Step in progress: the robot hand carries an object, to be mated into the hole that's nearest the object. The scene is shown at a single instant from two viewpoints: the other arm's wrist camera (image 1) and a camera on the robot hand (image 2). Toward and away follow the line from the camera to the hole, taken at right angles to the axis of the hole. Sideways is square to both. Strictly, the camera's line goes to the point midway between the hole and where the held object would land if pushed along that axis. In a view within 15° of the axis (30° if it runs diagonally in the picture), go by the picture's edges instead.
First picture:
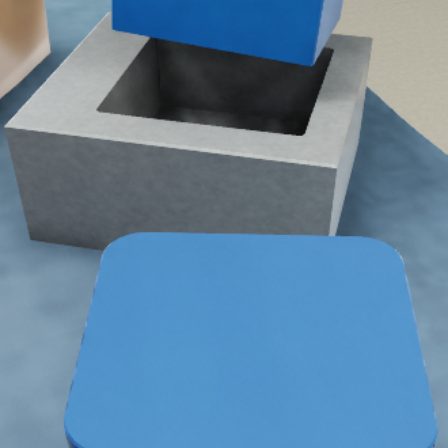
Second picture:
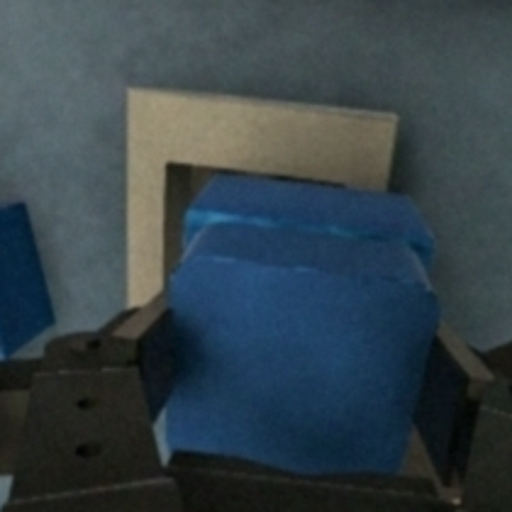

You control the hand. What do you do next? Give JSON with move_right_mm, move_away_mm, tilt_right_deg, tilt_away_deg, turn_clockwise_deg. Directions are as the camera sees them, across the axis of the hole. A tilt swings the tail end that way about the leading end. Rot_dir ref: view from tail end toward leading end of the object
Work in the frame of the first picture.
{"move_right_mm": -3.9, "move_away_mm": -20.8, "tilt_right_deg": -5, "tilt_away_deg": -6, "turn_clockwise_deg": -1}

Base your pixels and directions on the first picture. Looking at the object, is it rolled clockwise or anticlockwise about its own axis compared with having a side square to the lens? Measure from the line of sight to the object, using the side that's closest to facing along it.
Clockwise
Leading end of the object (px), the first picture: (233, 23)
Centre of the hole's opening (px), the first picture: (222, 77)
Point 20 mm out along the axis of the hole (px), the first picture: (221, 11)
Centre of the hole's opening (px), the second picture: (247, 259)
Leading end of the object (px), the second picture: (300, 274)
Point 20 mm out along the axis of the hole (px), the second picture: (232, 279)
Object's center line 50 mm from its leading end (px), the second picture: (295, 360)
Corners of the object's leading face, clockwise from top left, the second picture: (212, 171), (411, 195), (376, 363), (204, 343)
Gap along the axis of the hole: 9.1 mm
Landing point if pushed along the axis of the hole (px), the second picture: (304, 265)
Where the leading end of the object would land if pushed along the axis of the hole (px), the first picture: (233, 51)

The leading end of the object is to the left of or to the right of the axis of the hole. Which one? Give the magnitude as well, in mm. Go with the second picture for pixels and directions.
Right, 19.0 mm

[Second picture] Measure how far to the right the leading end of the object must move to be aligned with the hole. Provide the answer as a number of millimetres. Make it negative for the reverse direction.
-19.0
